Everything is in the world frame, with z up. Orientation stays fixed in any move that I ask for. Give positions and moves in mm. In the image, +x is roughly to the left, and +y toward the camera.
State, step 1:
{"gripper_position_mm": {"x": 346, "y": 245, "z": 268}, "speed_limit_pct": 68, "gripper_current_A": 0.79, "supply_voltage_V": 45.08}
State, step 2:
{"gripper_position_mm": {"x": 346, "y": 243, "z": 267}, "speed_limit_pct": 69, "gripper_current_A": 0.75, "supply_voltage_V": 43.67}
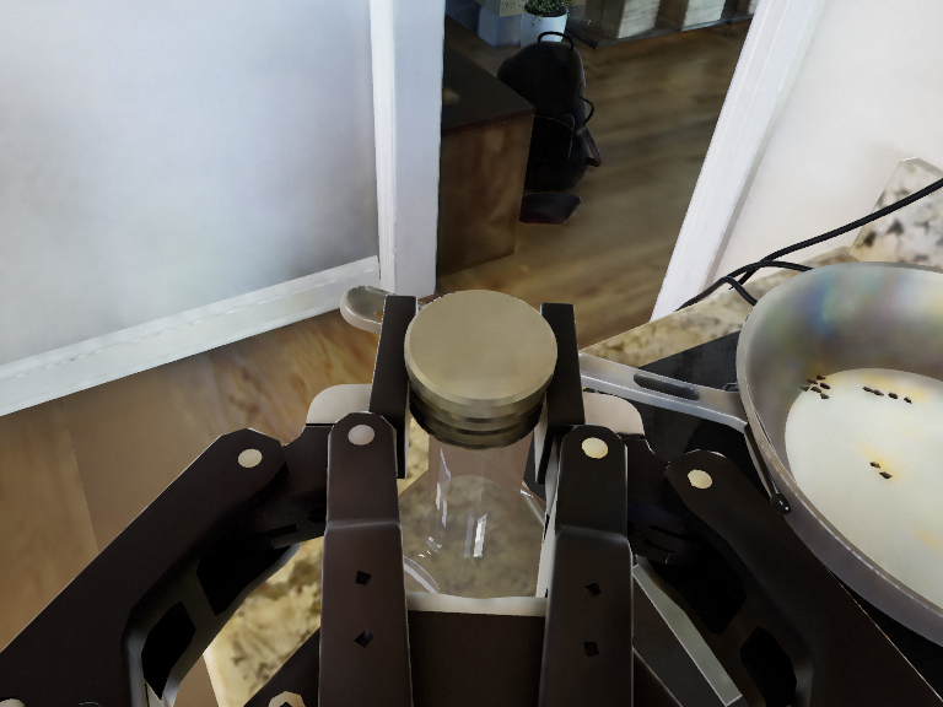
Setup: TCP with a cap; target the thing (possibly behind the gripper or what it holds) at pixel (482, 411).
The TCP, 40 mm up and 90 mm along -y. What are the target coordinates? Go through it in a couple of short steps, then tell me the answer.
Now at {"x": 346, "y": 243, "z": 267}
Move by {"x": 0, "y": -90, "z": 40}
x: 346 + 0 = 346
y: 243 - 90 = 153
z: 267 + 40 = 307
=> {"x": 346, "y": 153, "z": 307}
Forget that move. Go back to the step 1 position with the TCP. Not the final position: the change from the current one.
{"x": 0, "y": 2, "z": 1}
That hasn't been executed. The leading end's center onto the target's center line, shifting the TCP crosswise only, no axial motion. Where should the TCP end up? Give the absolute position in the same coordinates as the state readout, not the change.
{"x": 344, "y": 239, "z": 267}
